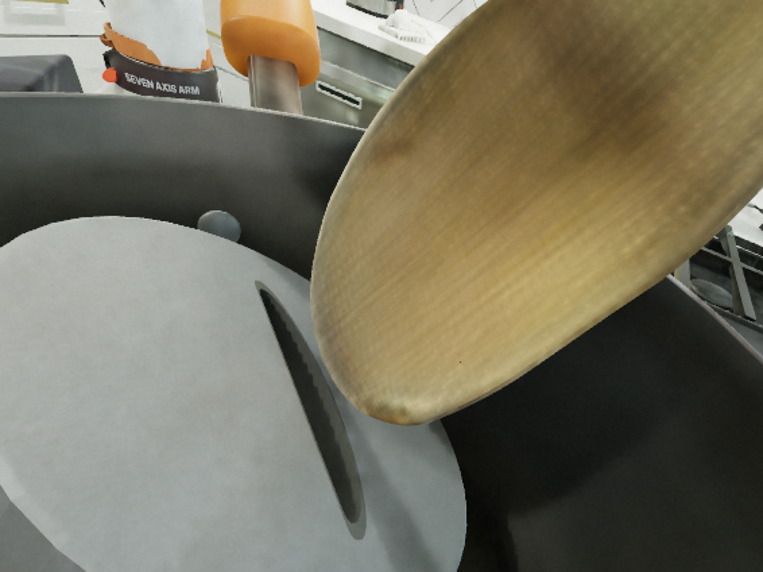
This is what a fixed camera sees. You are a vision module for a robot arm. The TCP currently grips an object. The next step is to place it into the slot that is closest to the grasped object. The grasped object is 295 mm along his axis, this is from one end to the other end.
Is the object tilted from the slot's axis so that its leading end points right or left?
left

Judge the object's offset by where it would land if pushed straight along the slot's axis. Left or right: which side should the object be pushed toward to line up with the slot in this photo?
right

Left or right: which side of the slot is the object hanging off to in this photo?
left

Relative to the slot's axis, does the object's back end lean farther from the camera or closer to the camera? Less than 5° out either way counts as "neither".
closer

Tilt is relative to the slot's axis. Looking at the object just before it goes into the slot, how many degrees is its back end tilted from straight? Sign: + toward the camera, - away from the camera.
+7°

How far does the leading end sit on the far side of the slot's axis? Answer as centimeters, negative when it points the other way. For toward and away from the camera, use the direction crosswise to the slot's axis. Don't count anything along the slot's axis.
+0.71

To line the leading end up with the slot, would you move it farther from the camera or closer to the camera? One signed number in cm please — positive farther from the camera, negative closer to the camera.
-0.71
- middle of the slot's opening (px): [313, 388]
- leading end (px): [325, 347]
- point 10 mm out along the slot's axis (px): [342, 357]
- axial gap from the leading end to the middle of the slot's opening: 0.53 cm
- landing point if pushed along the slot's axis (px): [311, 362]
